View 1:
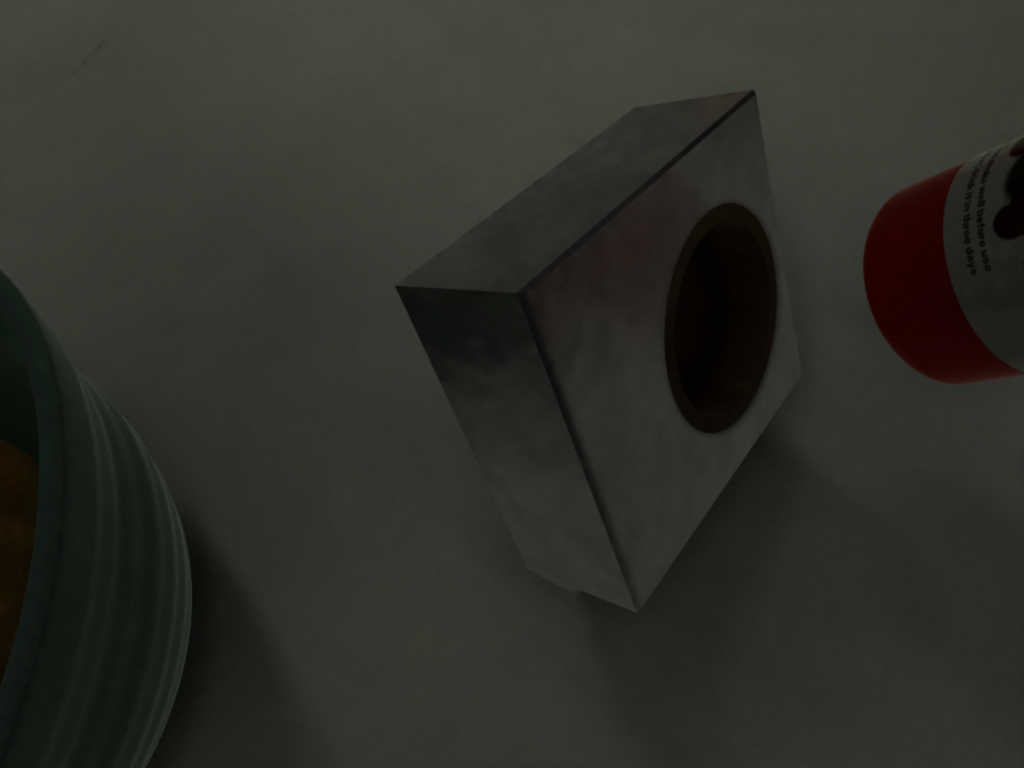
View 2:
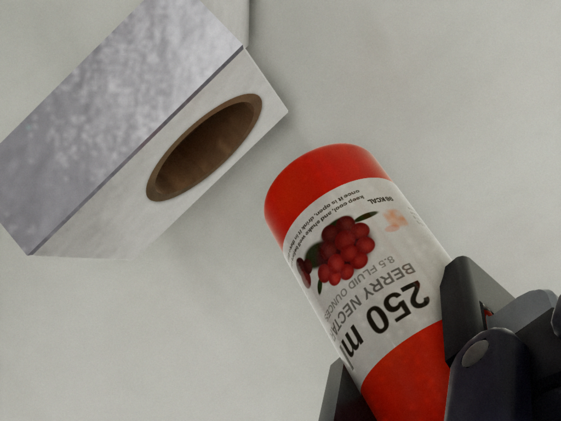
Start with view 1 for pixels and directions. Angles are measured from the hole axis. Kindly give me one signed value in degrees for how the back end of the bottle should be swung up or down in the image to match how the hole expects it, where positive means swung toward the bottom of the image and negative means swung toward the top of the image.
+17°
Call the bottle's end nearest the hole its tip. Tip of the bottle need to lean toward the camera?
Yes
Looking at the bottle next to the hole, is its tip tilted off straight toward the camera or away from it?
Its tip is tilted off away from the camera.
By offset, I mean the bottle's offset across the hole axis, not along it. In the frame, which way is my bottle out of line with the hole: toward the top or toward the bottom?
top
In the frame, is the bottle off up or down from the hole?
up
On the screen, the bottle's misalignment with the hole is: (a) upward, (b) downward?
(a) upward
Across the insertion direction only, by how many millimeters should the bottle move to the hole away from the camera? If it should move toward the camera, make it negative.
-13 mm
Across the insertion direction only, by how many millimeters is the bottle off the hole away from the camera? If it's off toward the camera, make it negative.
+13 mm
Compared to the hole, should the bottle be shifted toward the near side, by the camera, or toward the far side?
Toward the near side, 13 mm.
